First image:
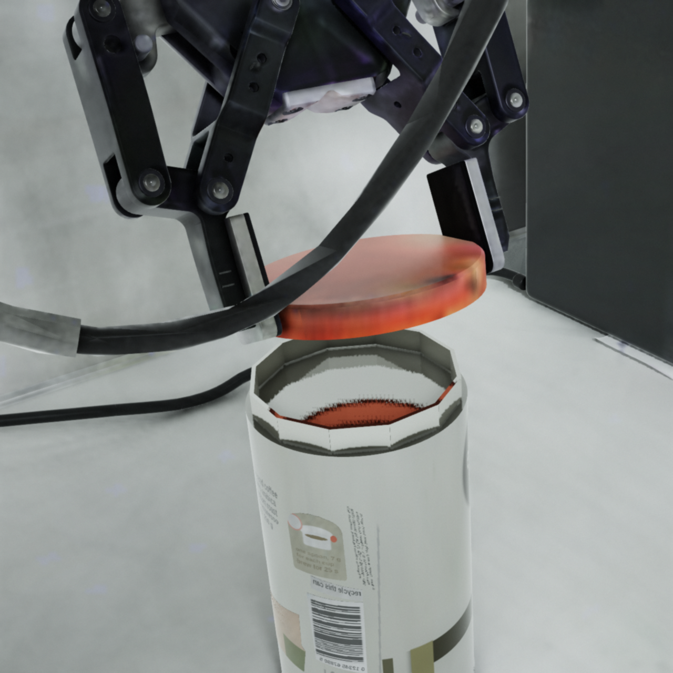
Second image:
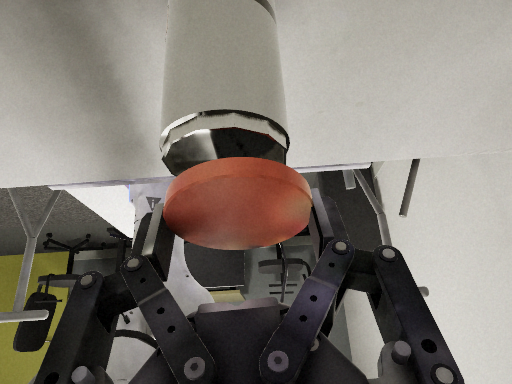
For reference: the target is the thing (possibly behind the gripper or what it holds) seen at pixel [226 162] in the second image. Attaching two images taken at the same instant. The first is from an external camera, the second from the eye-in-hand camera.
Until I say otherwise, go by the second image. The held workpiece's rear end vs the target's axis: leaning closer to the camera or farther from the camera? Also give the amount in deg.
Closer, 10°

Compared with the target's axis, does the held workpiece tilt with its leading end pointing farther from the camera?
Yes

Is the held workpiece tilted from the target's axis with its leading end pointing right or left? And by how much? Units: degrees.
0°
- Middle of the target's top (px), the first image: (353, 371)
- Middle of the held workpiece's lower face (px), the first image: (366, 298)
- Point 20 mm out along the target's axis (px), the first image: (349, 315)
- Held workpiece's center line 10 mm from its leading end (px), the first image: (361, 267)
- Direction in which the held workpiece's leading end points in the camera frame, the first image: [0.16, 0.94, 0.31]
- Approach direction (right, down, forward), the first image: [0.08, 0.88, 0.46]
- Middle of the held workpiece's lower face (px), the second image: (239, 202)
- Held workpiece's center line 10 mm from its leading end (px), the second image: (239, 219)
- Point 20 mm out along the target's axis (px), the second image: (226, 195)
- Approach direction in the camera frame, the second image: [-0.06, -0.92, 0.39]
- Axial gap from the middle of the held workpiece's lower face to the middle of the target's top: 24.4 mm
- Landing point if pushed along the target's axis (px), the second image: (237, 161)
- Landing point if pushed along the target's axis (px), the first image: (371, 365)
